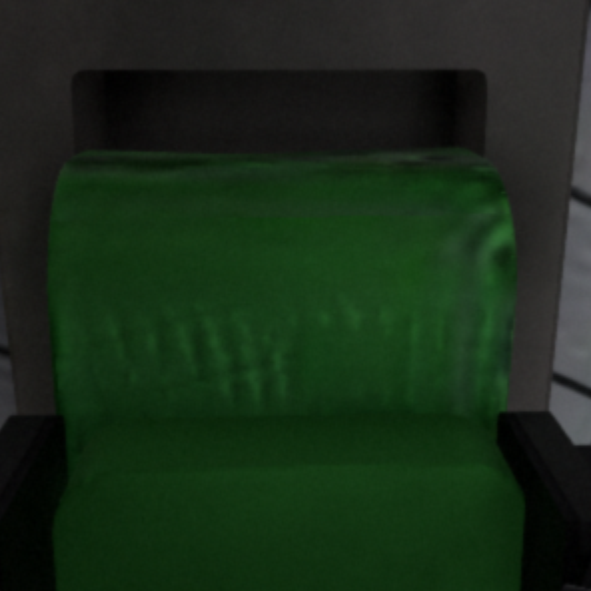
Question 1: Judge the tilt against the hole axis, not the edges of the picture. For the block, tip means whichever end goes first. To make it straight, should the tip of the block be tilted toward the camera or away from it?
The tip should be tilted 8.3° toward the camera.
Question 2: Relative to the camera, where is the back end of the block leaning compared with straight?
Toward the camera
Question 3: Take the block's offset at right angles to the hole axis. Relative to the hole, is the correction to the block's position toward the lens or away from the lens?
Toward the lens
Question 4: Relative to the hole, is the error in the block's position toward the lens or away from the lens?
Away from the lens
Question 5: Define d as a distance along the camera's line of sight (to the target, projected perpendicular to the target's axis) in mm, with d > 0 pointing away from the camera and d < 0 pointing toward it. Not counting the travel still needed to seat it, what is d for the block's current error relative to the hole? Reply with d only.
10
